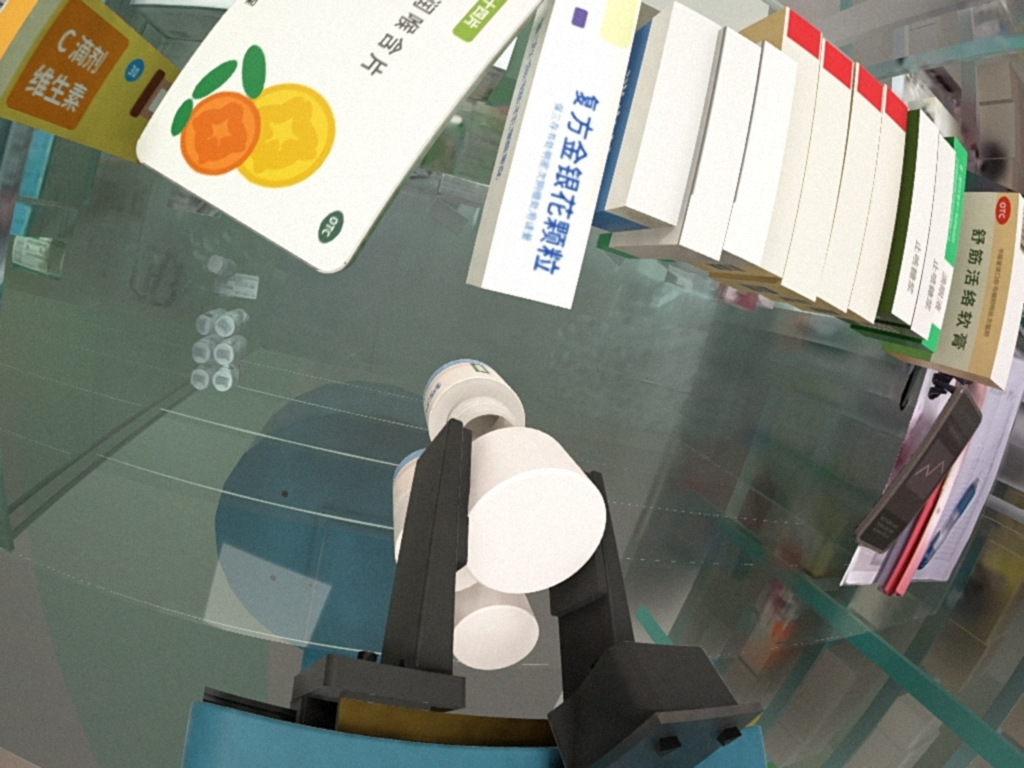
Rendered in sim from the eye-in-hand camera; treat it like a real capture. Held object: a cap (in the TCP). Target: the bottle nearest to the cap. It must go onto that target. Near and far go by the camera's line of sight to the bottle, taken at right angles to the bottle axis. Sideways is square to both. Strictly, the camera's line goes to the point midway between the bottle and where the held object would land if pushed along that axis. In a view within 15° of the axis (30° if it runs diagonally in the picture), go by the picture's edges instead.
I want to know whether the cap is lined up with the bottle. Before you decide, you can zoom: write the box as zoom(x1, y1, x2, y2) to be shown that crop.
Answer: zoom(410, 400, 630, 620)
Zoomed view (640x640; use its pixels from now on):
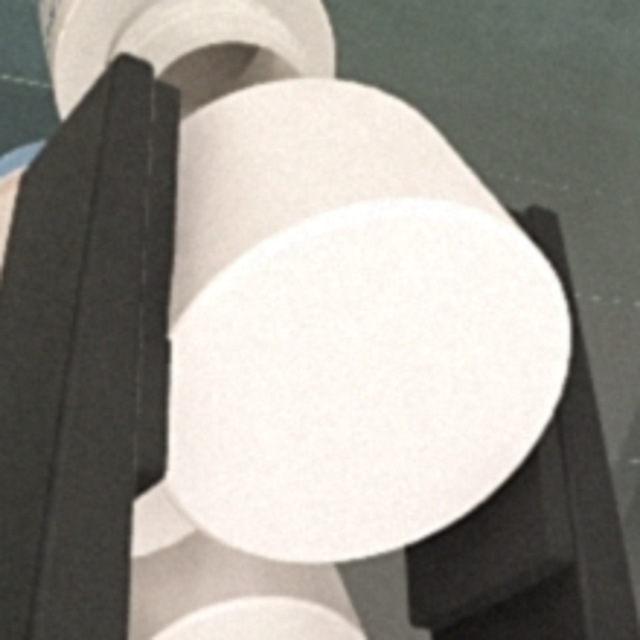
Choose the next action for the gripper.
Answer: Tilt the cap's rear end 6° toward the camera, pivoting on its leading end. Then guide it straight on.
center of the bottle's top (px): [227, 129]
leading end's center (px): [287, 254]
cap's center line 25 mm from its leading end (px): [363, 391]
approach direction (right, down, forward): [-0.23, -0.23, 0.95]
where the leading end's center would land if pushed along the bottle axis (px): [224, 135]
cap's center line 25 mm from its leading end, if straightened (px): [349, 371]
